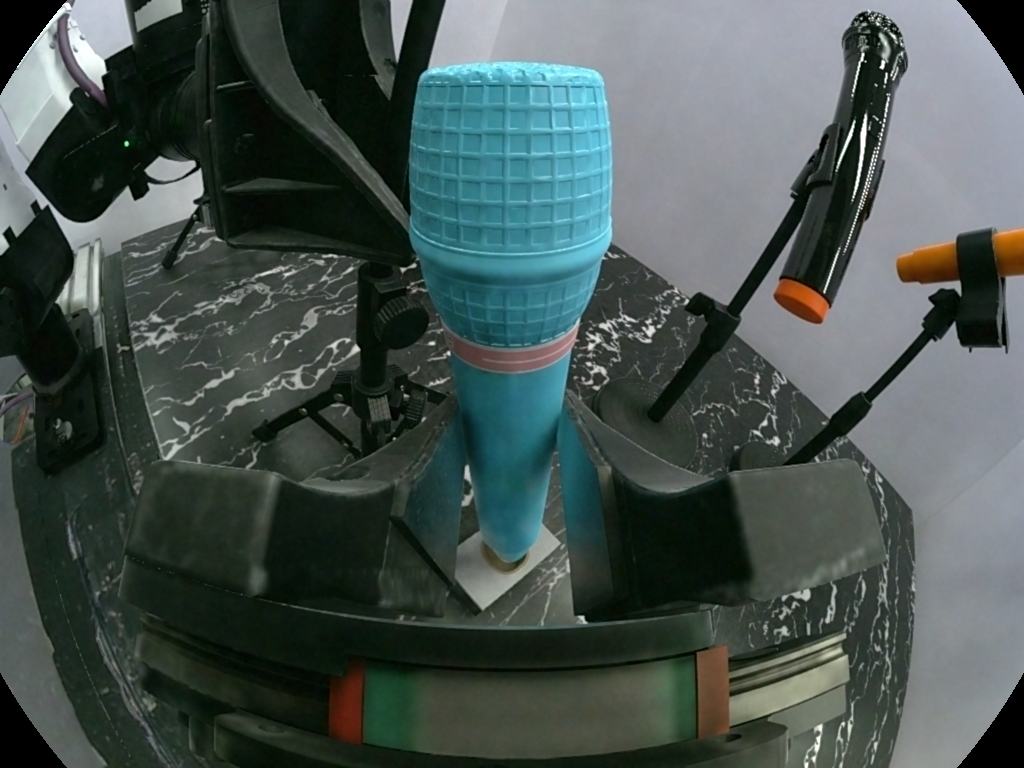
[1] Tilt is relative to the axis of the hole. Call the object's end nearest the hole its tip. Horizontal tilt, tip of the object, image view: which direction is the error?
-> Right
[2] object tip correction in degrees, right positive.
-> -16
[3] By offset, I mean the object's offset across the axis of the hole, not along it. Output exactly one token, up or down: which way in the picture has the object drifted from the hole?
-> down
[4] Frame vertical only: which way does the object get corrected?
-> Toward the top
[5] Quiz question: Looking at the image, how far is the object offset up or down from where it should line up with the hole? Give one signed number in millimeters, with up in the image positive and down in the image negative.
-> -3 mm
